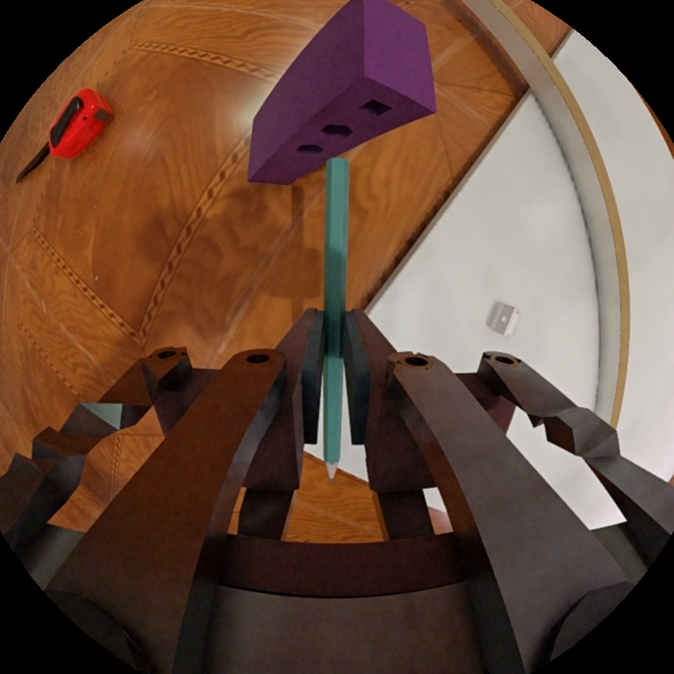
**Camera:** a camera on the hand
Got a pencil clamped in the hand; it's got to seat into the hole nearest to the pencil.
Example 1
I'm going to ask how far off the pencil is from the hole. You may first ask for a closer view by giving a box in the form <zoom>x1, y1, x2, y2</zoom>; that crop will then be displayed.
<zoom>270, 80, 420, 230</zoom>
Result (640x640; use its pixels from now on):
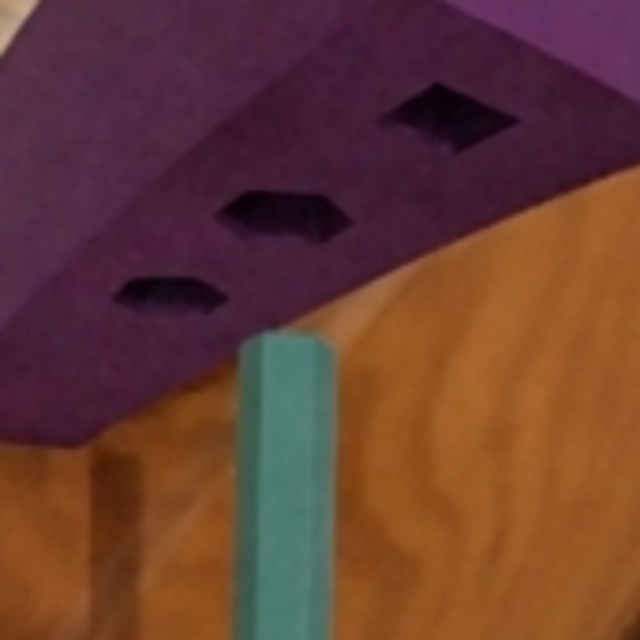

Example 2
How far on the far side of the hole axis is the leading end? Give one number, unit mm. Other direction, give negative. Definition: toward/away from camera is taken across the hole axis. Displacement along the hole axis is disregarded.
-2.1

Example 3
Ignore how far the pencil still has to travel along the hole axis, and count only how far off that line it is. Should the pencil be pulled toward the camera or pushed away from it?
pushed

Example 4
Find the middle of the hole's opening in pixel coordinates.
(283, 219)

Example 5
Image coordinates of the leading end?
(288, 344)

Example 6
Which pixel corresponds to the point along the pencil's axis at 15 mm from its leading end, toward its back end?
(284, 495)

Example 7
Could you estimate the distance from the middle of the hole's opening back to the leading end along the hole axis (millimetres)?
14.7

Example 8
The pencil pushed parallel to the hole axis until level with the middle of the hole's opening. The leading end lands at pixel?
(293, 210)

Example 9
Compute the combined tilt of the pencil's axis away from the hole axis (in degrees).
2
